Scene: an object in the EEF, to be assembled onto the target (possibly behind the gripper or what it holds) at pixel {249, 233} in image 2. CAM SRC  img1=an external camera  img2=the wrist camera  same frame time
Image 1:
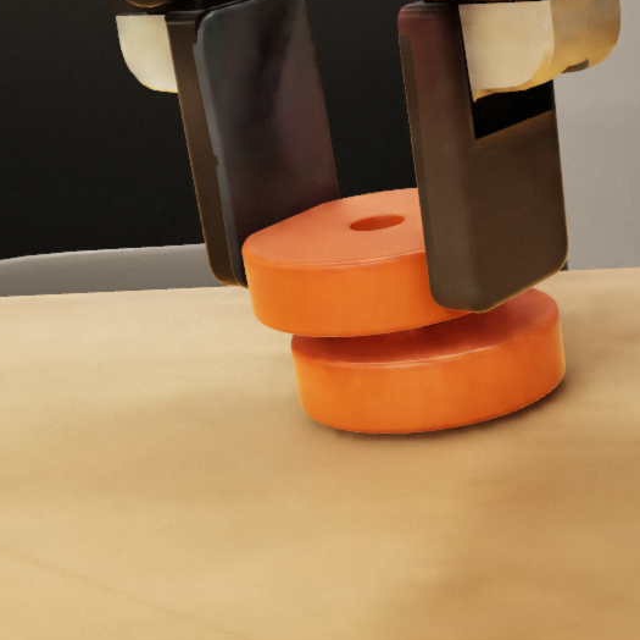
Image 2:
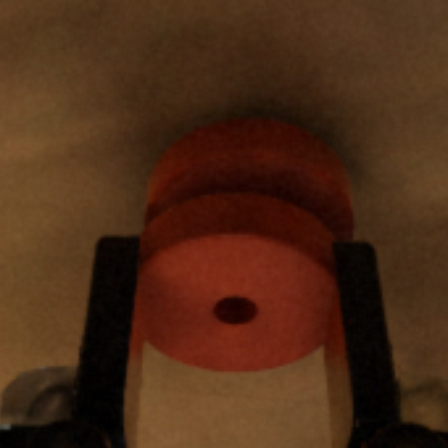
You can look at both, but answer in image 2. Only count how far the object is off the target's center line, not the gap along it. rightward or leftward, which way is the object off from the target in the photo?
leftward
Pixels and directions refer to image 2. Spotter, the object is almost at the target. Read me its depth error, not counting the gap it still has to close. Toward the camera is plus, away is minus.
-3.7 mm
